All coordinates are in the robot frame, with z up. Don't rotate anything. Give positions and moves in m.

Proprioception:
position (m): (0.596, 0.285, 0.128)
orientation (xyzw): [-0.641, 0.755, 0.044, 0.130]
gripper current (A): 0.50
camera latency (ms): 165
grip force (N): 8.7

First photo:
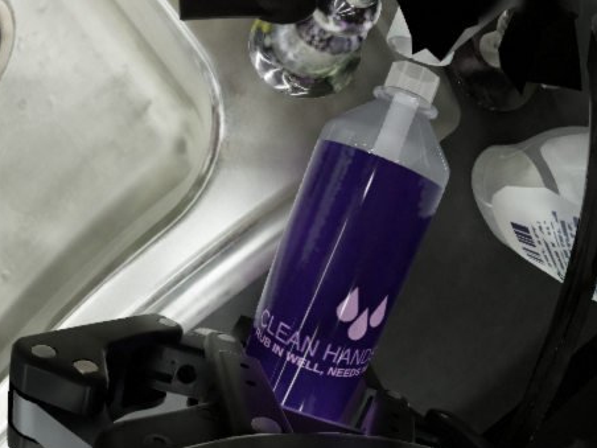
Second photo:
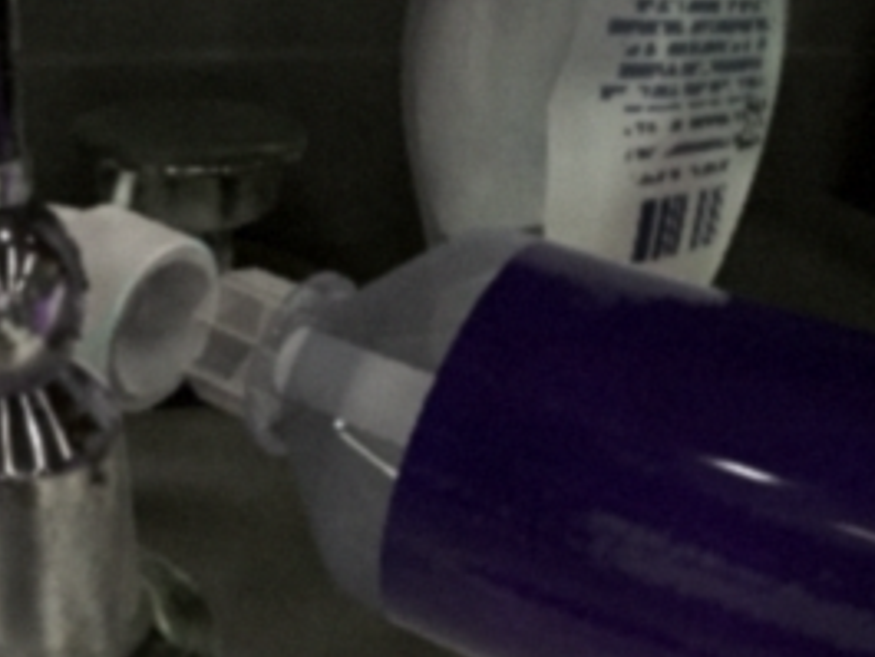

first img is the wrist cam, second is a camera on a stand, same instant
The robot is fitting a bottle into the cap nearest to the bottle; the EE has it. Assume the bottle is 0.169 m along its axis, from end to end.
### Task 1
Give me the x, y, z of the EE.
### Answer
(0.596, 0.285, 0.128)

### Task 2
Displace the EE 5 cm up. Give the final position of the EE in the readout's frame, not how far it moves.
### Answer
(0.596, 0.285, 0.178)
